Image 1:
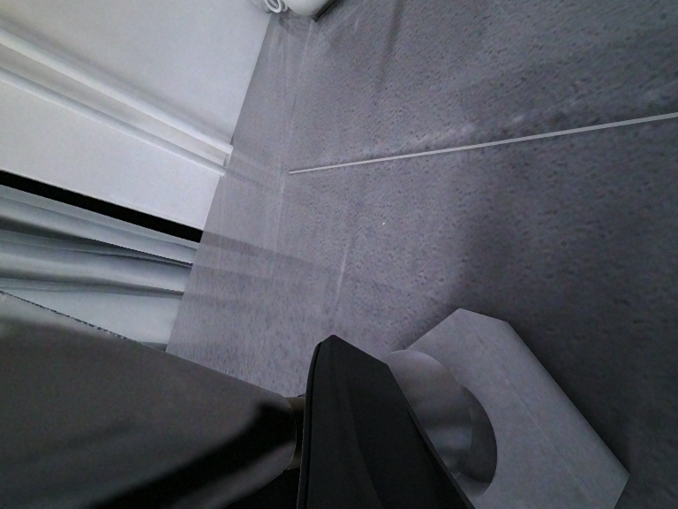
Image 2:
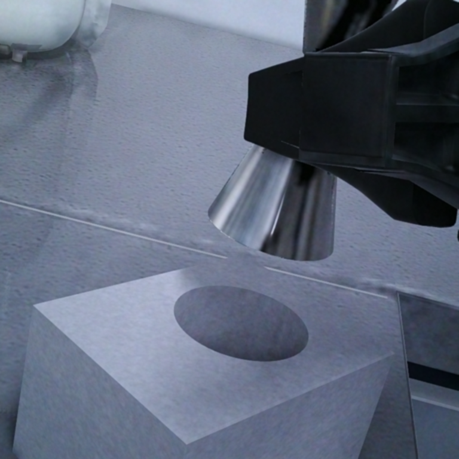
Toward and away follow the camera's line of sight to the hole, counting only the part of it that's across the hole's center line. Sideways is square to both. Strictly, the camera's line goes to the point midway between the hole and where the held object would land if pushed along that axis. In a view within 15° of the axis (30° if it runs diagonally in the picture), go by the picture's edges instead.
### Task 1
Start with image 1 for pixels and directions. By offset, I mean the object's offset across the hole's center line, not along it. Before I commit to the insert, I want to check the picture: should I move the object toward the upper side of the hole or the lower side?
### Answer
Move it toward the lower side in the picture.

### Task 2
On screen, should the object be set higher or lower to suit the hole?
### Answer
lower

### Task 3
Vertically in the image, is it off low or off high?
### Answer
High

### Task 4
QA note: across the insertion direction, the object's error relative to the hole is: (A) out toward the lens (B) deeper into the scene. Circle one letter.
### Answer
A

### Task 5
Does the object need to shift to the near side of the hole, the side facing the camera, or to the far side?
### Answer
far

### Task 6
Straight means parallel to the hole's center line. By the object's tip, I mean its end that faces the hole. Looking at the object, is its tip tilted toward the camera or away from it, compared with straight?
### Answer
away
